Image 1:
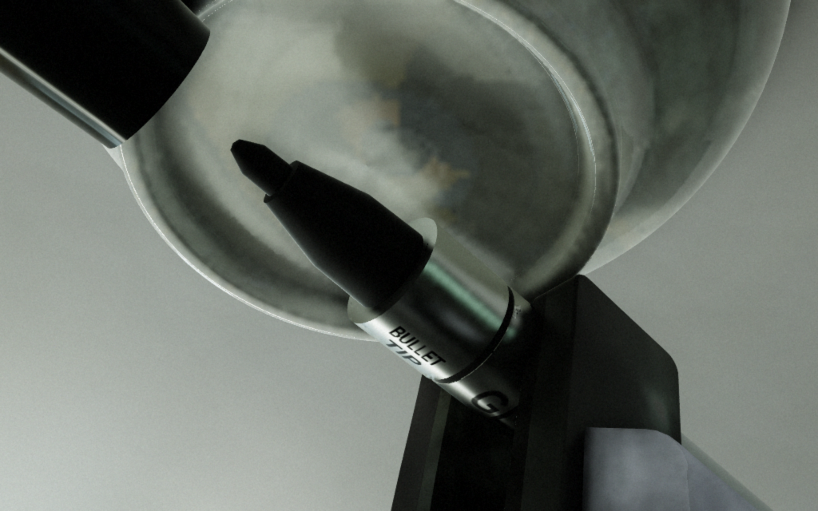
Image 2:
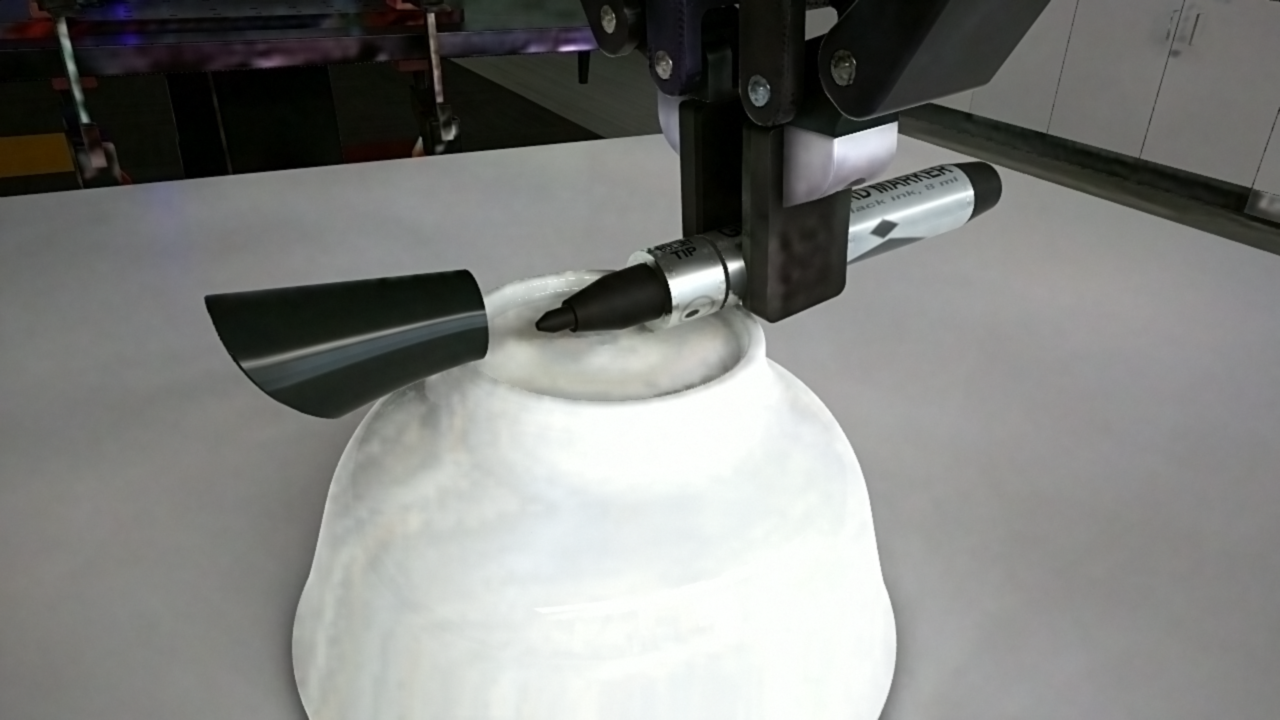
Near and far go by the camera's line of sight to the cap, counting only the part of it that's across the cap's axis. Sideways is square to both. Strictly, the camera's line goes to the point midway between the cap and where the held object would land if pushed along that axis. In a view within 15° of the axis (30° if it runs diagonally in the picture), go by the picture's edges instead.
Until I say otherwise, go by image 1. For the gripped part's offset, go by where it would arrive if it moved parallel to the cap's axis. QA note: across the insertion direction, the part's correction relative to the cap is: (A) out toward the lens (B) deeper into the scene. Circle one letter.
A

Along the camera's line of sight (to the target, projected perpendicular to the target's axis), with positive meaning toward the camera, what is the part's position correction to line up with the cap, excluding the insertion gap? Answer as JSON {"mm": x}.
{"mm": 4.0}

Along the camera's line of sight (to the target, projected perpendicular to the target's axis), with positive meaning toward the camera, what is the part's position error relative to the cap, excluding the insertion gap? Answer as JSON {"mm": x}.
{"mm": -4.0}

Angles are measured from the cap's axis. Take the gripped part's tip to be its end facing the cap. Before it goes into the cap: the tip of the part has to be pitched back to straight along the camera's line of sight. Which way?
Toward the lens
